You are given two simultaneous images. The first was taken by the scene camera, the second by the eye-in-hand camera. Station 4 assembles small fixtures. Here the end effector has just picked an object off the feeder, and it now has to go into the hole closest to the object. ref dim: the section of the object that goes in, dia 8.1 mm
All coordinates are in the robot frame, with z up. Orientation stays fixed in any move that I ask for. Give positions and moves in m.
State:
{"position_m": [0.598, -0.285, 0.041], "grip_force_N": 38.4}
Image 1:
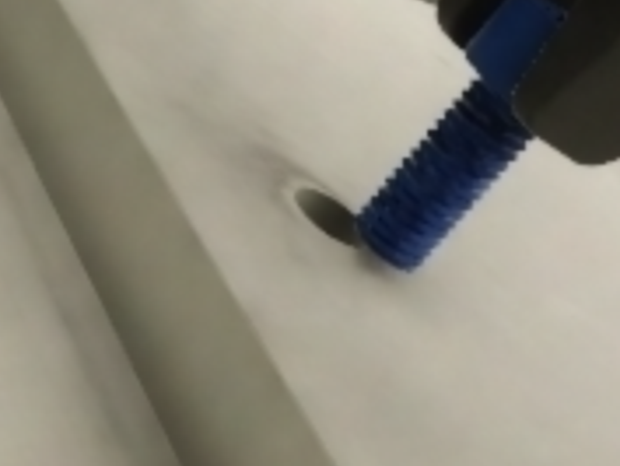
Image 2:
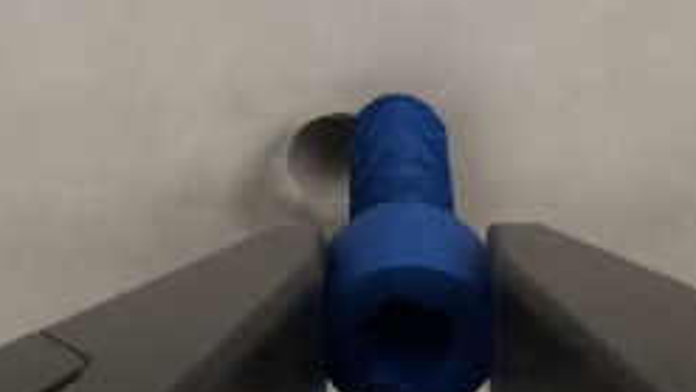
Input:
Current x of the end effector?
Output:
0.598
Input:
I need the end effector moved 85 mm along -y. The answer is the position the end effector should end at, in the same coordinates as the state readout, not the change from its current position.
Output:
[0.598, -0.370, 0.041]
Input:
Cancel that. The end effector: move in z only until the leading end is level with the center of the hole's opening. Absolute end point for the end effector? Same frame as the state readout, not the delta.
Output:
[0.598, -0.285, 0.040]
